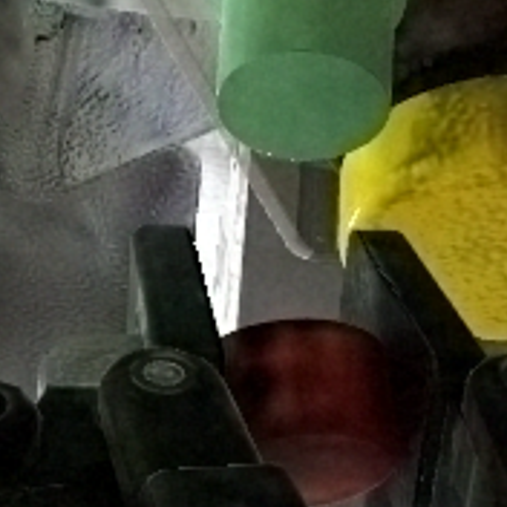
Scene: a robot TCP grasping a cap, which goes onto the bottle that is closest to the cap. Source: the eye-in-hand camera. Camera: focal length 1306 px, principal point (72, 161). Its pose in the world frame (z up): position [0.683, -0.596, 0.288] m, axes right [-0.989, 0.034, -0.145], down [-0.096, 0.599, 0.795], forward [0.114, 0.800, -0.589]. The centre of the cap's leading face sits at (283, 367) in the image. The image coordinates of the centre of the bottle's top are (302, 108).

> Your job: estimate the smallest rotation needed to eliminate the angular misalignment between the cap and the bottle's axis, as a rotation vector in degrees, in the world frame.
[0, 10, 0]
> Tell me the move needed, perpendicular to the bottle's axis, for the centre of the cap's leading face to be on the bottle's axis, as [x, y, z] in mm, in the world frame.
[0.3, -11.8, 0.0]
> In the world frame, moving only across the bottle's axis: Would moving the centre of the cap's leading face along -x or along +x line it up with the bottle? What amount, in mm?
0 mm
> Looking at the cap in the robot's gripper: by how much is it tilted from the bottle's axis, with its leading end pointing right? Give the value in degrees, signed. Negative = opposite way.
-10
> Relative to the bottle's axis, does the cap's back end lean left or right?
right
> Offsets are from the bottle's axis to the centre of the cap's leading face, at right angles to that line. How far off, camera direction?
12 mm too far from the camera.
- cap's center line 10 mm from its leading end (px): (294, 446)
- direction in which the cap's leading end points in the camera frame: [-0.03, -0.80, 0.60]
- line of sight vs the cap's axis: 63°
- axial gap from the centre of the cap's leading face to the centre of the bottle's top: 30 mm
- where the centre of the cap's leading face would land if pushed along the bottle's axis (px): (294, 165)
